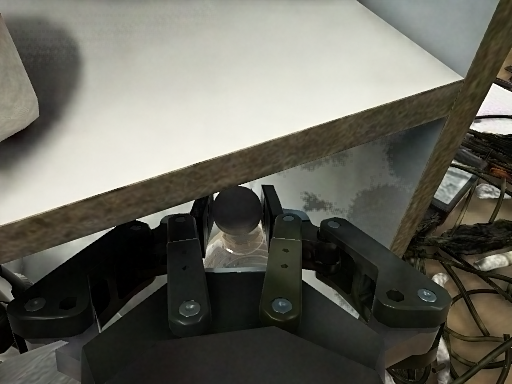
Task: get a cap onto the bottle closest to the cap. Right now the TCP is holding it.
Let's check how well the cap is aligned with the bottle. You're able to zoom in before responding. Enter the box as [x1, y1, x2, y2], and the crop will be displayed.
[200, 170, 300, 270]
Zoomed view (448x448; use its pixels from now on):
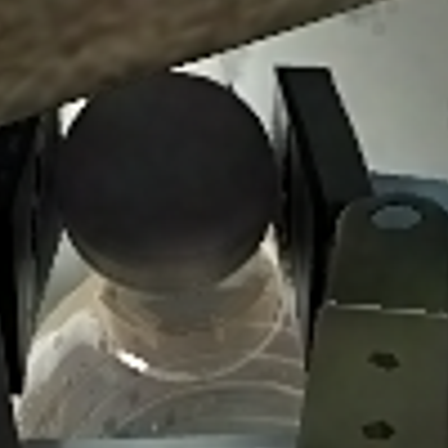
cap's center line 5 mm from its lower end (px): (166, 179)
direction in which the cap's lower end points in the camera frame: [-0.03, 0.43, 0.90]
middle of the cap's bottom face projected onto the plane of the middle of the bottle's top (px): (175, 239)
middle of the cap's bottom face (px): (167, 195)

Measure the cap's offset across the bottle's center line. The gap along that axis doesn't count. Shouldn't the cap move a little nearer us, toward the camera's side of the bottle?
Yes
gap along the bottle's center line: 0.96 cm
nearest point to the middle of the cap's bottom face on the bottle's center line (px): (175, 212)

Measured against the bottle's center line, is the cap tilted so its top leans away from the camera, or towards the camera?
towards

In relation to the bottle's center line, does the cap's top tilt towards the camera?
yes
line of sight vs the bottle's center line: 34°
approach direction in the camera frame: [0.06, 0.63, 0.78]
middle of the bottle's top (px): (183, 256)
